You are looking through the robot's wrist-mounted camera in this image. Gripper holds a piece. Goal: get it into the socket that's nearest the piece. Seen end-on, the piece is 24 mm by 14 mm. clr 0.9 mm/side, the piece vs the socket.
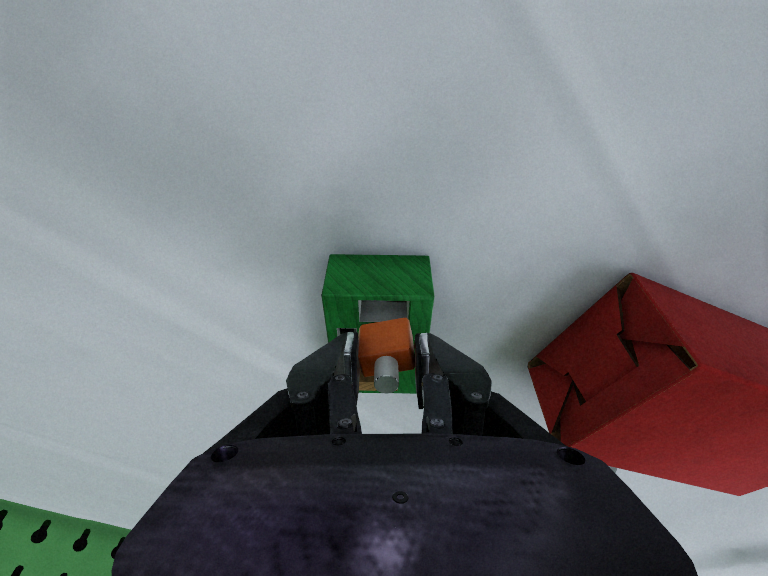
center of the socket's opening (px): x=383, y=312
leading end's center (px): x=386, y=330
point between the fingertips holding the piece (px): x=386, y=358
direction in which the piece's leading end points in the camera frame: [0.00, -0.50, 0.87]
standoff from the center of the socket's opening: 15.9 mm
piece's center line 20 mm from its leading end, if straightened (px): x=385, y=364
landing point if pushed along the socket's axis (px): x=386, y=307

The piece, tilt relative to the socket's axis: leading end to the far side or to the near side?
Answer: far side

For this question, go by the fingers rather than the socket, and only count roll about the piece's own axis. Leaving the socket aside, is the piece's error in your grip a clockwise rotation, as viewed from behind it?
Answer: No

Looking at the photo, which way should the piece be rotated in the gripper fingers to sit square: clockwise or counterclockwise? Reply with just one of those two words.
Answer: clockwise

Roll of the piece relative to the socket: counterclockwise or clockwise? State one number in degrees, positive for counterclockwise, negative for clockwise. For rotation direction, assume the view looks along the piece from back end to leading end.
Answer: 12

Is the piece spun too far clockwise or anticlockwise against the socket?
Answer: anticlockwise

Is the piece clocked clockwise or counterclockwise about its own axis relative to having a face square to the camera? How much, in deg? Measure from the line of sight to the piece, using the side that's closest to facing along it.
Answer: counterclockwise, 11°

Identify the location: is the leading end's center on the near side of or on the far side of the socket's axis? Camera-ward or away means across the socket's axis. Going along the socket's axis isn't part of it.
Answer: near side

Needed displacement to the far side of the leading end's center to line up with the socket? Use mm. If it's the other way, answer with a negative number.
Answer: 4.0
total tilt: 12°
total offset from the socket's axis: 4.2 mm
